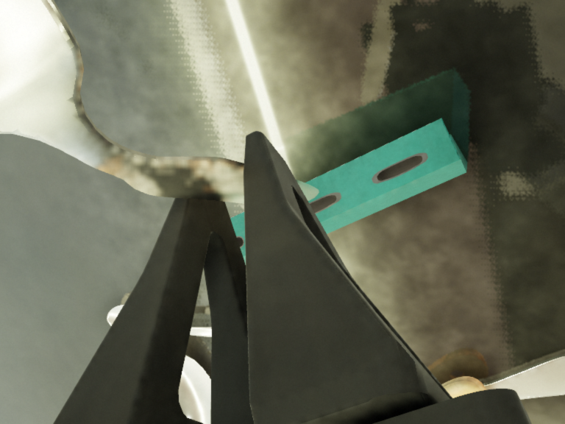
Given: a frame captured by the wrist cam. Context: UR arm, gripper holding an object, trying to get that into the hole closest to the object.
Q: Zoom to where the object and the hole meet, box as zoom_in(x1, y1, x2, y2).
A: zoom_in(280, 160, 380, 260)
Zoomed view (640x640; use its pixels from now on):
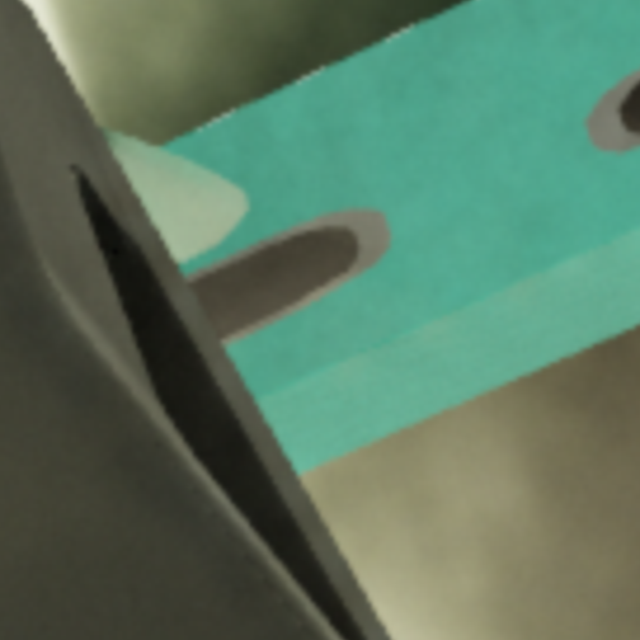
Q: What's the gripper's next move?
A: Shift the object 2 mm down in the image. Then slide it straight in.
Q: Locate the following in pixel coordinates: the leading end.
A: [173, 255]
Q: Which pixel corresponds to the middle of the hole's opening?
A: [225, 301]
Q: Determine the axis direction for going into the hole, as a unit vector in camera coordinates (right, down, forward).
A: [0.34, 0.05, 0.94]
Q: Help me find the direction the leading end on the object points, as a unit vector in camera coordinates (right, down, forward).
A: [0.33, 0.05, 0.94]
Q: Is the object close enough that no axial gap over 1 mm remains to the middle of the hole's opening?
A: No
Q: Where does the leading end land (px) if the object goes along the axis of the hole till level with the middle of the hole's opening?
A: [229, 268]
